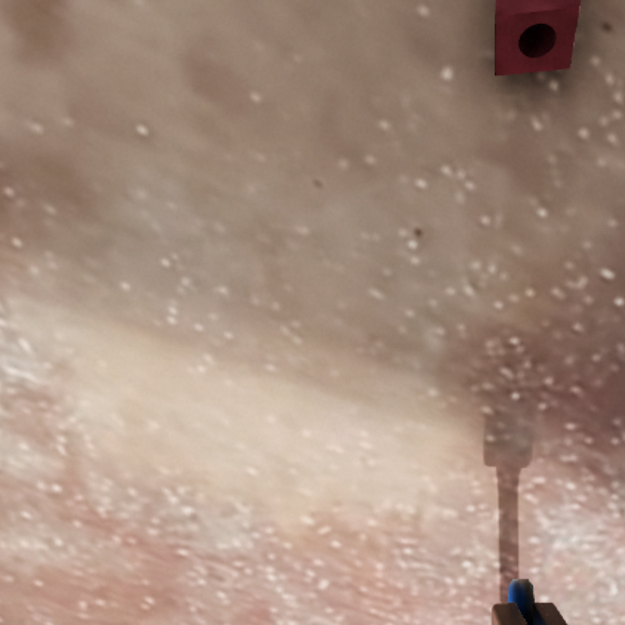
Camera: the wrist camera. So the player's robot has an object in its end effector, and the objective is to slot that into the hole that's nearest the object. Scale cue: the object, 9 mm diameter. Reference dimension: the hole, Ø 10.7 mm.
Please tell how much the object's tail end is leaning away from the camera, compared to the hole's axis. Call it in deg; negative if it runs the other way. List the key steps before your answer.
If it were straight, the object would be seen about 92° from end-on
It's seen about 86° from end-on
Its tail end leans 92 - 86 = 6° nearer to the camera, so its leading end points further from the camera
Final answer: -6
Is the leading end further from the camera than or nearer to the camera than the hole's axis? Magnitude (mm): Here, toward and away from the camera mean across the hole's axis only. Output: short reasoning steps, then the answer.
Leading end at (520, 579), hole at (537, 41)
Gap along the axis ≈ 156.1 mm
Pushed straight in, it lands at (537, 41)
Its miss has a component of 0.2 px nearer to the camera
Scale that way ≈ 3.14 px/mm
Offset = 0.2 / 3.14 = 0.1 mm
Final answer: 0.1 mm nearer
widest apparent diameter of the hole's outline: 40 px
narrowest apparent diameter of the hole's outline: 31 px
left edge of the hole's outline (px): (518, 44)
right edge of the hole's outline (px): (556, 38)
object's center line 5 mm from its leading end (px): (521, 595)
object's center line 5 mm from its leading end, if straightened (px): (519, 595)
